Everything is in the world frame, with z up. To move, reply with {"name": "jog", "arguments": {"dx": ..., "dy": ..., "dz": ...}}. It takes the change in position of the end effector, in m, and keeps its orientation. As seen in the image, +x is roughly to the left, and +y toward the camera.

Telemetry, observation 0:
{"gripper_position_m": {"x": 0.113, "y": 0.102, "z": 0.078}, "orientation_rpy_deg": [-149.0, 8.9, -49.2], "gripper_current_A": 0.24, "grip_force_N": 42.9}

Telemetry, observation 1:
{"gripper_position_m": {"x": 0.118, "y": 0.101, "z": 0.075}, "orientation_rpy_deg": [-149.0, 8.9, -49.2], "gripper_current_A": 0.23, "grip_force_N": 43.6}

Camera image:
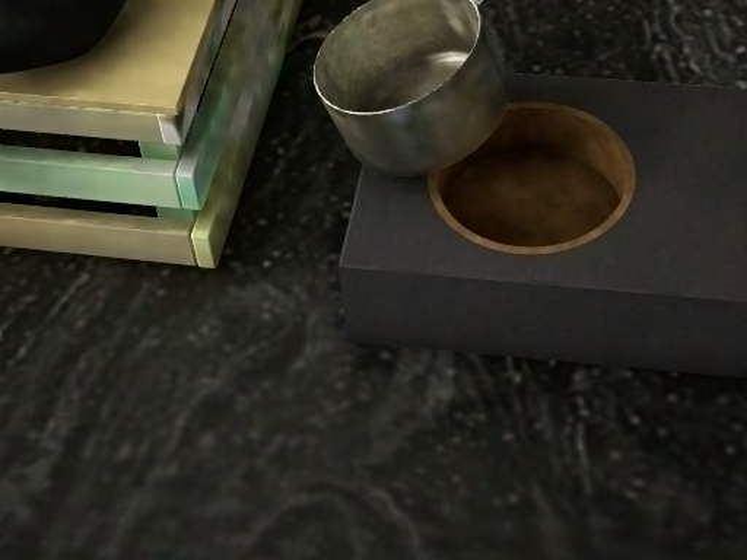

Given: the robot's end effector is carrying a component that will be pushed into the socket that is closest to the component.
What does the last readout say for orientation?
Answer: [-149.0, 8.9, -49.2]

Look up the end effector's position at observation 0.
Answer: {"x": 0.113, "y": 0.102, "z": 0.078}

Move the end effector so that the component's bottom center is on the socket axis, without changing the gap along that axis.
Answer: {"name": "jog", "arguments": {"dx": -0.025, "dy": 0.009, "dz": 0.000}}
